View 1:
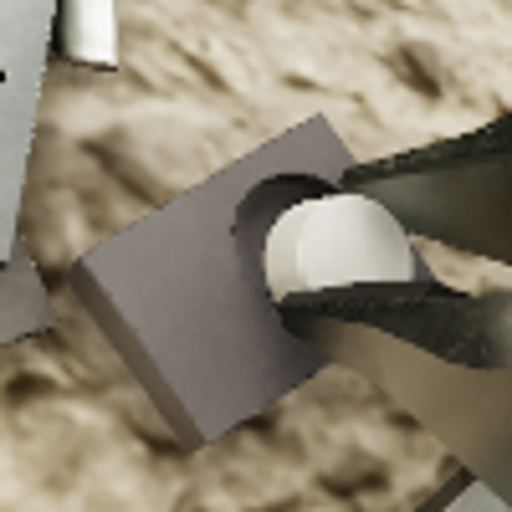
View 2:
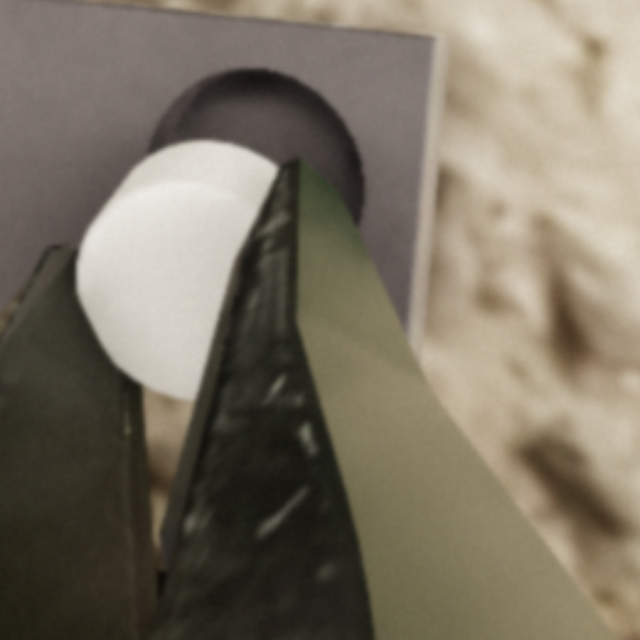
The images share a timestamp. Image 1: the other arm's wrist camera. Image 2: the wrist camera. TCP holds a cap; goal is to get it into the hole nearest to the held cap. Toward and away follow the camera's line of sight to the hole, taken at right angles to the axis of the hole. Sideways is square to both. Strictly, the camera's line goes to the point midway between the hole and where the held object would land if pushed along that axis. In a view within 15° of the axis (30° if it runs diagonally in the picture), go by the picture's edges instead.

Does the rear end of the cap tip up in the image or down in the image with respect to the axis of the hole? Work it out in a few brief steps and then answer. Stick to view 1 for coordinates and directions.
Leading end at (320, 266)
10 mm back along its center line: (345, 263)
If it were straight, that would be at (335, 256)
The difference has a component of 5.3 px down in the image
At about 4.34 px/mm, that's 5.3 / 4.34 = 1.2 mm
Its rear end leans asin(1.2 / 10) = 7° that way, so its leading end points up in the image
Answer: Down

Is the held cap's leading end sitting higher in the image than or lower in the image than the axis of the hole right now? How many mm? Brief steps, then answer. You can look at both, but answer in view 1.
Leading end at (320, 266), hole at (301, 239)
Gap along the axis ≈ 5.8 mm
Pushed straight in, it lands at (311, 272)
Its miss has a component of 32.1 px down in the image
Scale that way ≈ 4.15 px/mm
Offset = 32.1 / 4.15 = 7.7 mm
Answer: 7.7 mm lower

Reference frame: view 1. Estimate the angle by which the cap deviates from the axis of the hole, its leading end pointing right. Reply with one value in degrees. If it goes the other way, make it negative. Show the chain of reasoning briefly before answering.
Leading end at (320, 266)
10 mm back along its center line: (345, 263)
If it were straight, that would be at (335, 256)
The difference has a component of 10.5 px right
At about 4.33 px/mm, that's 10.5 / 4.33 = 2.4 mm
Its rear end leans asin(2.4 / 10) = 14° that way, so its leading end points left
Answer: -14
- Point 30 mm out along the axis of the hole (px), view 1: (347, 205)
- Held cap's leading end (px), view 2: (214, 241)
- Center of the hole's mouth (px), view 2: (250, 182)
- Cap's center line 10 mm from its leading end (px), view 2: (197, 277)
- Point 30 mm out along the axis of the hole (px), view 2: (173, 223)
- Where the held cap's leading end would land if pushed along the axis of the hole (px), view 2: (227, 232)
